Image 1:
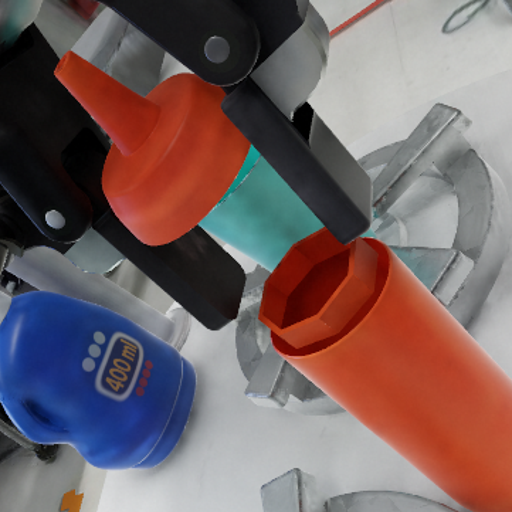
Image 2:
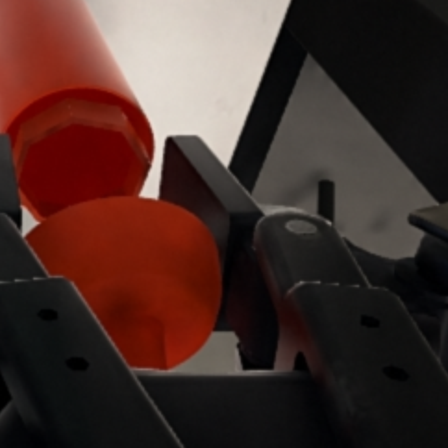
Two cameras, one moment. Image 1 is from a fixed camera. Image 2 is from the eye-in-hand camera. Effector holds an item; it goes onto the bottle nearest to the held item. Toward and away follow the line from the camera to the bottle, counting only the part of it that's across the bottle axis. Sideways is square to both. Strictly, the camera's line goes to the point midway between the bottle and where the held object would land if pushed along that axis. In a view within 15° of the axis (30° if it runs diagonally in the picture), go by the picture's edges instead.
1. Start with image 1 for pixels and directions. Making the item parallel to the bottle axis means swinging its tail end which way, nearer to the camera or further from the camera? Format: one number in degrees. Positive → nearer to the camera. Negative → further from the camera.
-7
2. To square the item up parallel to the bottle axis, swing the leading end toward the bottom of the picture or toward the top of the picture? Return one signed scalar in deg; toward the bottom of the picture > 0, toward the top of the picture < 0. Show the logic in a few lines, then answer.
Leading end at (192,171)
30 mm back along its center line: (68,78)
If it were straight, that would be at (69,69)
The difference has a component of 7.2 px toward the bottom of the picture
At about 5.69 px/mm, that's 7.2 / 5.69 = 1.3 mm
Its tail end leans asin(1.3 / 30) = 2° that way, so its leading end points toward the top of the picture
Answer: 2
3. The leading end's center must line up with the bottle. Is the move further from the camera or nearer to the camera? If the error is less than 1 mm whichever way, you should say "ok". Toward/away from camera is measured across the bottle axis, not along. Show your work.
Image 1: leading end at (192,171), bottle at (304,278)
Image 2: leading end at (110,269), bottle at (79,176)
Let g be the gap along the axis, d the offset away from image 1's camera, and s the offset downward in image 1
s ≈ -2.5 mm
In image 1 it looks 31.7 mm out along the axis: 0.85 g + 0.53 d + 0.01 s = 31.7
In image 2 it looks 16.5 mm out along the axis: 0.59 g - 0.79 d + 0.17 s = 16.5
Solving: g = 34.6 mm, d = 4.4 mm
Answer: nearer
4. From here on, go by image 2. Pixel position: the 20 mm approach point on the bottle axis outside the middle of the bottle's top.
(94,237)
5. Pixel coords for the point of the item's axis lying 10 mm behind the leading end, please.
(121,317)
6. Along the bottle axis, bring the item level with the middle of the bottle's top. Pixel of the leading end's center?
(81,155)
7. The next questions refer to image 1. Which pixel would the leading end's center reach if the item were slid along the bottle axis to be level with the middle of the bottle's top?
(303,263)
